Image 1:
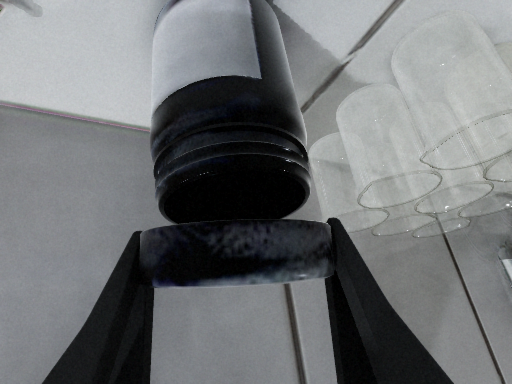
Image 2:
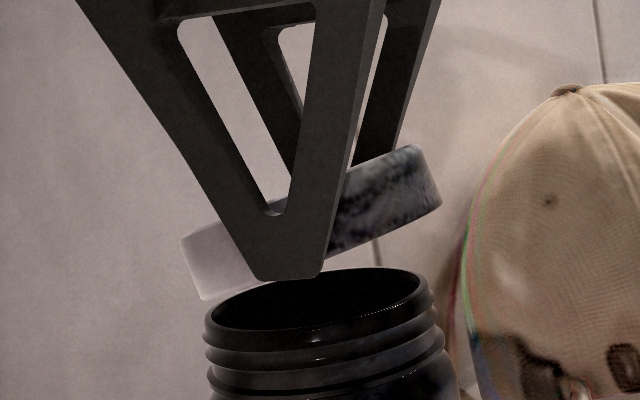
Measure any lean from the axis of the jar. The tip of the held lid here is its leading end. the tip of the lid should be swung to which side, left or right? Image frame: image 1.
left
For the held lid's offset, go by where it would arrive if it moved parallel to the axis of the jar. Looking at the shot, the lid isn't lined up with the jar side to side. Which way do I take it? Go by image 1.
Right
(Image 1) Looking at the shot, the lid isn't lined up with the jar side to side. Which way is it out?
Left
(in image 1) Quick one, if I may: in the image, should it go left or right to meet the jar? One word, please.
right
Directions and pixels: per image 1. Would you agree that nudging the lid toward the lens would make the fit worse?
Yes
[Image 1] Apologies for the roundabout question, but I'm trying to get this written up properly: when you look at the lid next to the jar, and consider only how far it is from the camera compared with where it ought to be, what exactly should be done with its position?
Move it farther from the camera
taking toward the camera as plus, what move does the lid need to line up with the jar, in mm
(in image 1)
-3.7 mm
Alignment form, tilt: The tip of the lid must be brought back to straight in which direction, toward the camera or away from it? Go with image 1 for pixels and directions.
The tip must be brought back 14° away from the camera.
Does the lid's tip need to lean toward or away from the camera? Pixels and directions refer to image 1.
It needs to lean away from the camera.
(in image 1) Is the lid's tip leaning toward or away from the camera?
It's leaning toward the camera.
